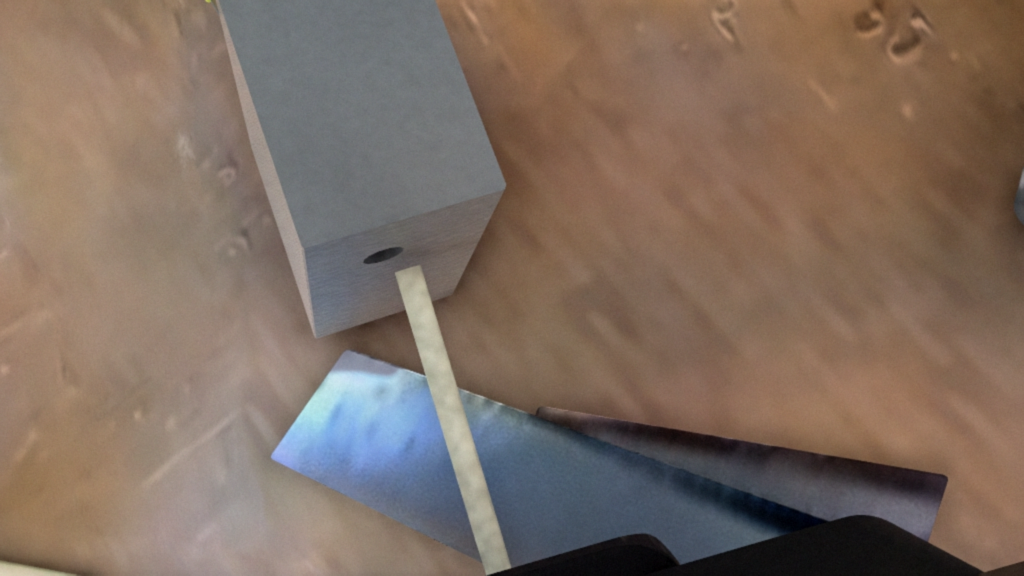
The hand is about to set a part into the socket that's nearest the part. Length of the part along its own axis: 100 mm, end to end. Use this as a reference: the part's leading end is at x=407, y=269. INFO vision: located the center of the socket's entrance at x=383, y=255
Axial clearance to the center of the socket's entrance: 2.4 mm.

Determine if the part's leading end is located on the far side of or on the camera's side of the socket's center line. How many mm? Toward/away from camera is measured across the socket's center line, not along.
5.3 mm to the far side

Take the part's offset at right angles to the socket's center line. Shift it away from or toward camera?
Toward

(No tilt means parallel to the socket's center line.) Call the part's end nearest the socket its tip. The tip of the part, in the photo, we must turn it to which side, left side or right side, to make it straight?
left

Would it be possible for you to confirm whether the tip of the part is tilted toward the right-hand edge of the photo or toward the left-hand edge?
It is tilted toward the right-hand edge.

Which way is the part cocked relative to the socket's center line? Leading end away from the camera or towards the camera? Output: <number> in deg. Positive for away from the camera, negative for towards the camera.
-10.0

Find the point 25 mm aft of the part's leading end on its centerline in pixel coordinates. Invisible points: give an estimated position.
x=448, y=403

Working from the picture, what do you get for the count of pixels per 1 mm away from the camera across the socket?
1.5

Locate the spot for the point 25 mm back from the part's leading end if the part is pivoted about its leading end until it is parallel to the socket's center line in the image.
x=454, y=401

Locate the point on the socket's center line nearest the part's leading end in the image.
x=388, y=268

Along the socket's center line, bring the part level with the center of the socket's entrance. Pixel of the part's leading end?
x=403, y=256
